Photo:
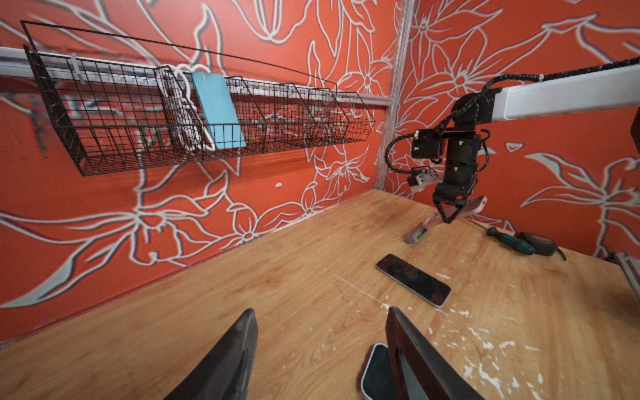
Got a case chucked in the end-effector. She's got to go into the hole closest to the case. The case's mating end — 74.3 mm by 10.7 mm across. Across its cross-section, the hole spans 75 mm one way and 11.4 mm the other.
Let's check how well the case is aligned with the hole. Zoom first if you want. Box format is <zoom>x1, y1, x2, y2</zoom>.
<zoom>360, 150, 500, 290</zoom>
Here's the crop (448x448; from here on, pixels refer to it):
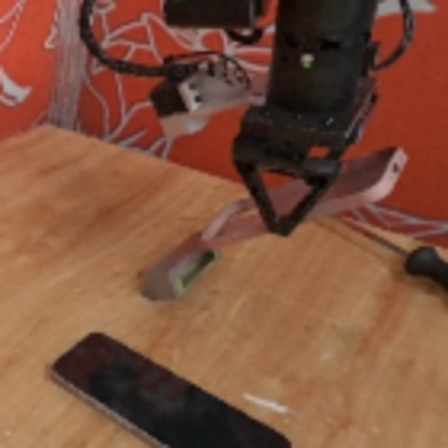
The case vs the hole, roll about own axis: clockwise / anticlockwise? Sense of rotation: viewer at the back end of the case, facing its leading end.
Anticlockwise
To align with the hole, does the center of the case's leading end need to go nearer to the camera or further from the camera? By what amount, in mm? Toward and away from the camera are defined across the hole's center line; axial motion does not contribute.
Can't tell exactly from this view: probably between 29.0 mm nearer and 2.0 mm nearer. A closer look or another angle would help.
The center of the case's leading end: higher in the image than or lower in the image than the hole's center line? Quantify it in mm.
Unclear from this view: probably between 45.0 mm higher and 32.0 mm higher. I'd look again from closer, or from another side.
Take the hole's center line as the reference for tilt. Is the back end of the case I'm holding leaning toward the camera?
Yes.
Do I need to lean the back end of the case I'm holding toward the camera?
No.
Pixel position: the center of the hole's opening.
(198, 267)
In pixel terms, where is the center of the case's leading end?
(213, 228)
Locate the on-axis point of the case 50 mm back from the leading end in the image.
(263, 211)
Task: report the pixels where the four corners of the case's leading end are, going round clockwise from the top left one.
(222, 207), (229, 216), (203, 249), (196, 240)
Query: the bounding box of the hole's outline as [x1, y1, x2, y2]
[179, 247, 215, 288]
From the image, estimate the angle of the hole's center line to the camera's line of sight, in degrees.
65°
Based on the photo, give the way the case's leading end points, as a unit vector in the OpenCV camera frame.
[-0.41, 0.38, 0.83]
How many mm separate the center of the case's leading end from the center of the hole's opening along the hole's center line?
Unclear from this far: probably 0 to 54 mm. A closer look would settle it.
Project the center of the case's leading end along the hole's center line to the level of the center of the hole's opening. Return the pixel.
(198, 229)
